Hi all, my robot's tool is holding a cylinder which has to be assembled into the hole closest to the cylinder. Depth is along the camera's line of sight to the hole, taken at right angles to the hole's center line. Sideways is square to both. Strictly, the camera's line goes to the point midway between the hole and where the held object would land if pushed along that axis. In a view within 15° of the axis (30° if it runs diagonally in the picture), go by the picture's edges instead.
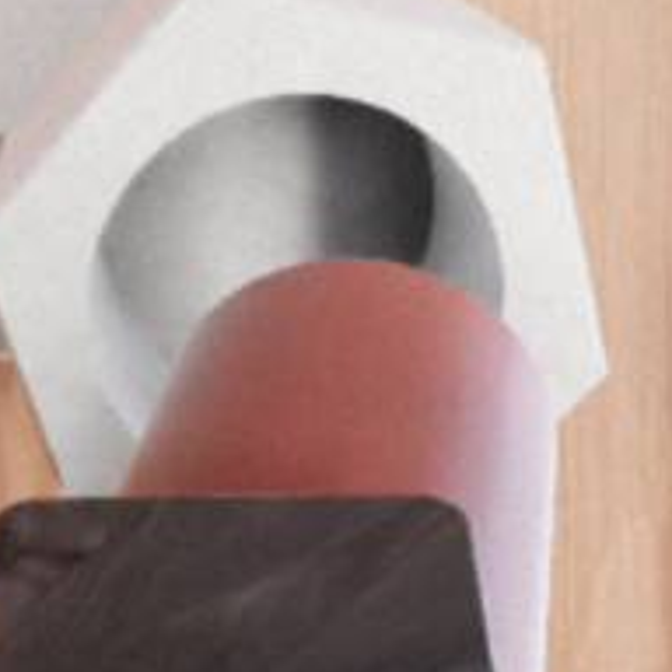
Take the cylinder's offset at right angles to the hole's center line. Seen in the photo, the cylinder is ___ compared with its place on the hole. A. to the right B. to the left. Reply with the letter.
A
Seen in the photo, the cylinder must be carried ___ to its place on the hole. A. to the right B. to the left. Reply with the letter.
B
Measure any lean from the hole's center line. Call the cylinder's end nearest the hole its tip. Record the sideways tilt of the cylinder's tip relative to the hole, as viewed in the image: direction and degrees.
Right, 15.8°
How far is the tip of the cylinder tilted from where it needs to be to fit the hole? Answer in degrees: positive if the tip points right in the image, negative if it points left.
+15.8°
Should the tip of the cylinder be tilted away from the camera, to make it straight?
Yes
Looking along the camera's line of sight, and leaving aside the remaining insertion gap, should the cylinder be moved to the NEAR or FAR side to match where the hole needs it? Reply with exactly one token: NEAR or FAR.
NEAR
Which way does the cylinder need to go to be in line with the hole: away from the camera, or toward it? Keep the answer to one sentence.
It needs to go toward the camera.
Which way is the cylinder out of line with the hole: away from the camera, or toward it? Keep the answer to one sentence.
It is out of line away from the camera.
